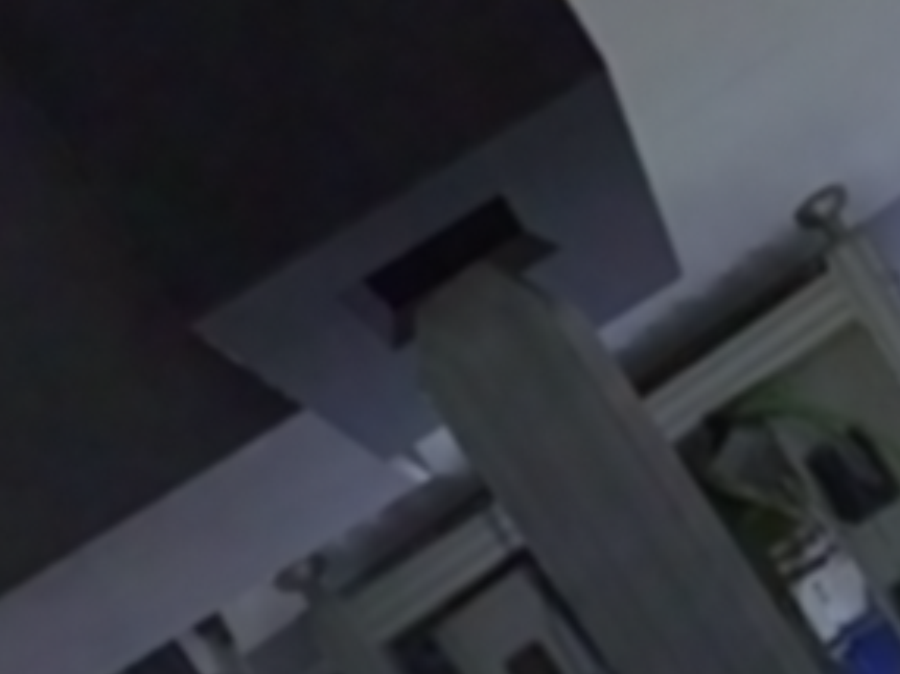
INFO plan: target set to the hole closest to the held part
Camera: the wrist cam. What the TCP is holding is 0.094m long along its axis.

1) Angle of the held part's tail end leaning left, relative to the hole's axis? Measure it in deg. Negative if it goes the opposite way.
-1
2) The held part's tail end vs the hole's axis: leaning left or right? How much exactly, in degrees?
1 degree right
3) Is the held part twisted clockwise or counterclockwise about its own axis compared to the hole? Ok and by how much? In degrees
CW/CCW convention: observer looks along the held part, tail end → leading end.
12 degrees counterclockwise
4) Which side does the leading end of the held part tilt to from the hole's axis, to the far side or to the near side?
Near side
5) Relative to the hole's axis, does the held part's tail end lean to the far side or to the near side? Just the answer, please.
Far side
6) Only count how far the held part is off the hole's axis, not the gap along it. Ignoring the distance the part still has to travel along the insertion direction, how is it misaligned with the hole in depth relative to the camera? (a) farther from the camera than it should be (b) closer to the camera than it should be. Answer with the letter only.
b
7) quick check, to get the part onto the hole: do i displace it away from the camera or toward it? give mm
away from the camera, 9.1 mm
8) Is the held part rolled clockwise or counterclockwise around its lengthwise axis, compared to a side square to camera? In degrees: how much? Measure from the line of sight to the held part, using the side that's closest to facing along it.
14 degrees counterclockwise
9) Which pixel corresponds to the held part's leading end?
(461, 287)
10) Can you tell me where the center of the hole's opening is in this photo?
(454, 269)
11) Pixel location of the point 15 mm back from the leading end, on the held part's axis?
(613, 513)
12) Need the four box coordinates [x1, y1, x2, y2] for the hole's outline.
[344, 185, 553, 345]
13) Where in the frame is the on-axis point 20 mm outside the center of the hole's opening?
(635, 547)
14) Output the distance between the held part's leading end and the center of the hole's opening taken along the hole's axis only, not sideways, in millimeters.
4.1
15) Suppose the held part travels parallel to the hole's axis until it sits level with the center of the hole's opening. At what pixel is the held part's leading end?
(419, 223)
